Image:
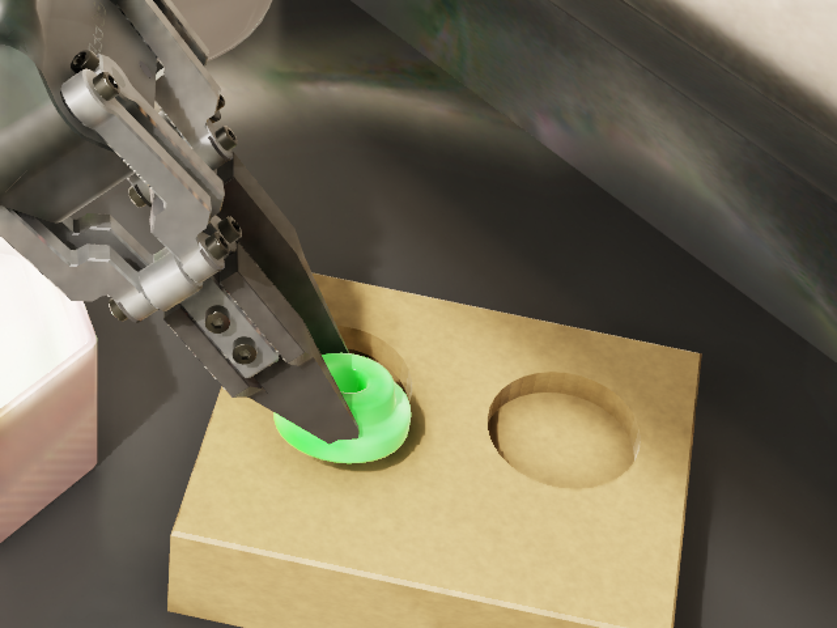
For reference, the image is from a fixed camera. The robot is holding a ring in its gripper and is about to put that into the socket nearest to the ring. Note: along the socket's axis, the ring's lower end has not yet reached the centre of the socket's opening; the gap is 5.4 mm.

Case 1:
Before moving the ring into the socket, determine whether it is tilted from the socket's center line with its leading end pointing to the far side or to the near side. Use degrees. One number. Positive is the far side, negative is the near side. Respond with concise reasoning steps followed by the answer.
If it were straight, the ring would be seen about 42° from end-on
It's seen about 54° from end-on
Its upper end leans 54 - 42 = 12° to the far side, so its leading end points to the near side
=> -12
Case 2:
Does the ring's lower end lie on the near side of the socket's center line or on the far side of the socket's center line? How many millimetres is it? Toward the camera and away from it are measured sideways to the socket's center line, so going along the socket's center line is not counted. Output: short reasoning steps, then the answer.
Leading end at (340, 422), socket at (335, 380)
Gap along the axis ≈ 5.4 mm
Pushed straight in, it lands at (338, 437)
Its miss has a component of 55.8 px to the near side
Scale that way ≈ 3.02 px/mm
Offset = 55.8 / 3.02 = 18.5 mm
=> 18.5 mm to the near side
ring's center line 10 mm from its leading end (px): (345, 389)
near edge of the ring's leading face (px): (335, 463)
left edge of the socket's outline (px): (259, 371)
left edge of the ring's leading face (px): (273, 413)
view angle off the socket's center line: 43°
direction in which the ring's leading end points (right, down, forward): [-0.14, 0.83, 0.54]
